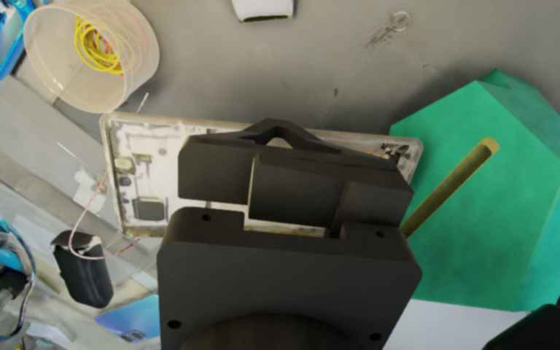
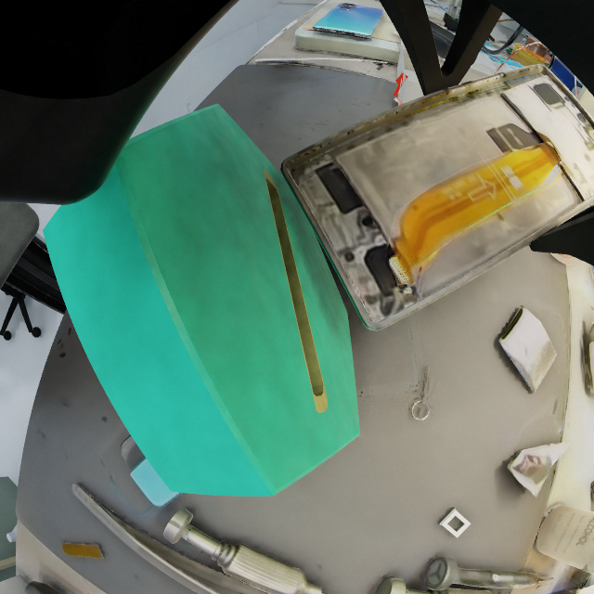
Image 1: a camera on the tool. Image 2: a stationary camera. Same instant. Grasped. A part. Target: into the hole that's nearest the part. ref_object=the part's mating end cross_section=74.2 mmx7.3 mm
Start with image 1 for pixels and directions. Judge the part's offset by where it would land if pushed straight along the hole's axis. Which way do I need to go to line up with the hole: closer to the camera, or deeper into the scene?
Closer to the camera.
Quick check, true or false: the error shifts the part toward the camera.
False
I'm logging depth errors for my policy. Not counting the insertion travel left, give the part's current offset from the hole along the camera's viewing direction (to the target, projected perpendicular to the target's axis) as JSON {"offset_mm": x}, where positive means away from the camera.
{"offset_mm": 18.3}
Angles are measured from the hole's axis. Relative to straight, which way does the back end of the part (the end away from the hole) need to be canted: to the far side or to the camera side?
Camera side
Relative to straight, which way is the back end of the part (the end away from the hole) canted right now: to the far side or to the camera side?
Far side
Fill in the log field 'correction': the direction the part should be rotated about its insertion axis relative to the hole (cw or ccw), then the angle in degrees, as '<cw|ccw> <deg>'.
cw 13
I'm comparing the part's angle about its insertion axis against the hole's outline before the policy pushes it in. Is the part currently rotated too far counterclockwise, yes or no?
Yes.
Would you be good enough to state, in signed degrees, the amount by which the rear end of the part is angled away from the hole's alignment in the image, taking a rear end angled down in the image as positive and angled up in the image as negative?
+2°
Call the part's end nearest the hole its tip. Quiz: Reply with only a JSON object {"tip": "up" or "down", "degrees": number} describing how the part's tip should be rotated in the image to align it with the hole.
{"tip": "down", "degrees": 2}
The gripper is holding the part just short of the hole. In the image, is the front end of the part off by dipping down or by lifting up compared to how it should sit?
up
